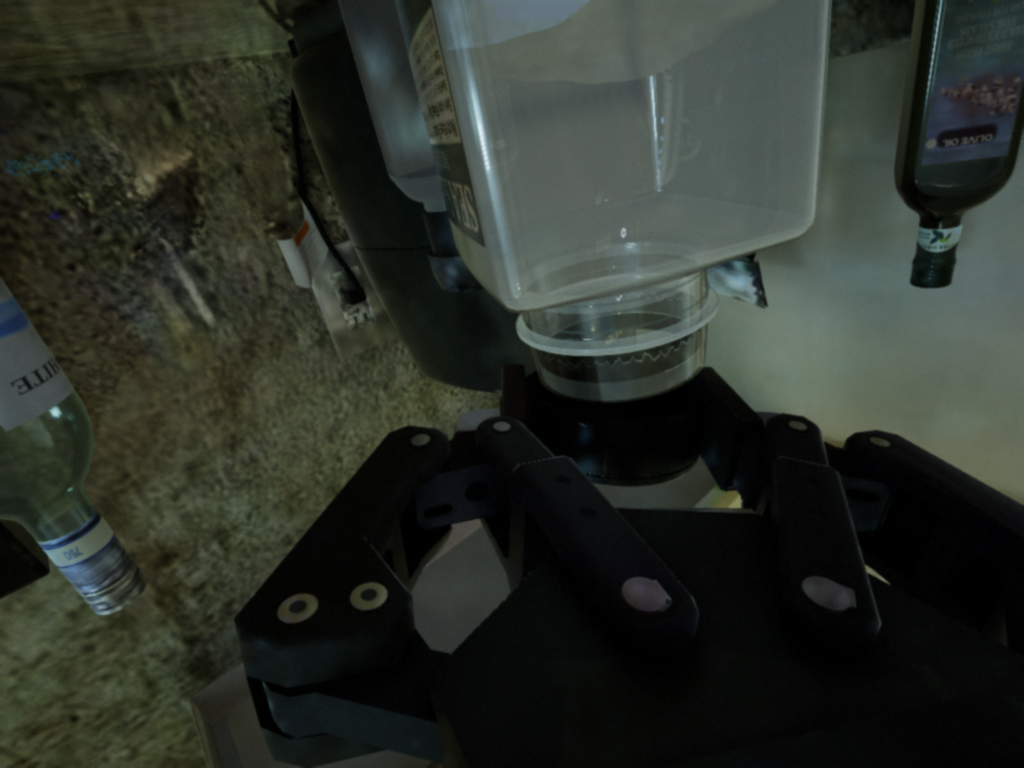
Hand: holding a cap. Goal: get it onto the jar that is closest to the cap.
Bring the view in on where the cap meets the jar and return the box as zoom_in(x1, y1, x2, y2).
zoom_in(480, 190, 810, 520)
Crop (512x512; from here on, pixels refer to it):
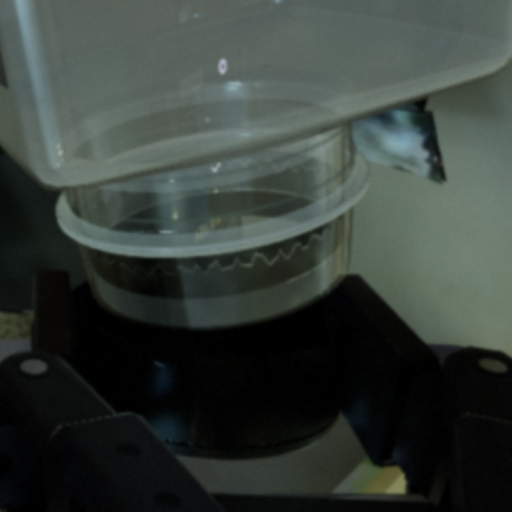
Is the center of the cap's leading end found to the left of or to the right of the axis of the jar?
Left
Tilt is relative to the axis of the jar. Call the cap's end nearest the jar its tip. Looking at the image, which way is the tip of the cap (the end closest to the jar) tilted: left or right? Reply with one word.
right
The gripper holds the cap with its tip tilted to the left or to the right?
The tip is tilted to the right.
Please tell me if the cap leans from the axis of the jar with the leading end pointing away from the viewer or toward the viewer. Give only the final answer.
Away
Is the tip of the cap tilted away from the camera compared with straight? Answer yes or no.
yes
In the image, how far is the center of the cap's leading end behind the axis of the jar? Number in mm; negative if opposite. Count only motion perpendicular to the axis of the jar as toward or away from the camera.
-0.8
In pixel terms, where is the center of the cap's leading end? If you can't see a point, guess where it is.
[205, 305]
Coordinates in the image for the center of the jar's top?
[215, 264]
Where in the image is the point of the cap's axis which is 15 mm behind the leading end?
[198, 375]
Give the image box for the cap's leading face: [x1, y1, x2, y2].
[65, 266, 353, 359]
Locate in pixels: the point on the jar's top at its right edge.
[349, 248]
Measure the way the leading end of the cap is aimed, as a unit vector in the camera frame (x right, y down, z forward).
[0.02, -0.95, -0.32]
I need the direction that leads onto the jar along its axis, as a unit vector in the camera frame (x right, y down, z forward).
[-0.20, -0.87, -0.45]
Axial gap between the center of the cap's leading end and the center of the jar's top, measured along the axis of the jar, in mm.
8.1 mm
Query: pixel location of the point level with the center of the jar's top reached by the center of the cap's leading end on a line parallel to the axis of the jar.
[200, 268]
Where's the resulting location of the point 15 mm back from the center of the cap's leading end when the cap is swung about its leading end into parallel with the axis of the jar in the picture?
[213, 369]
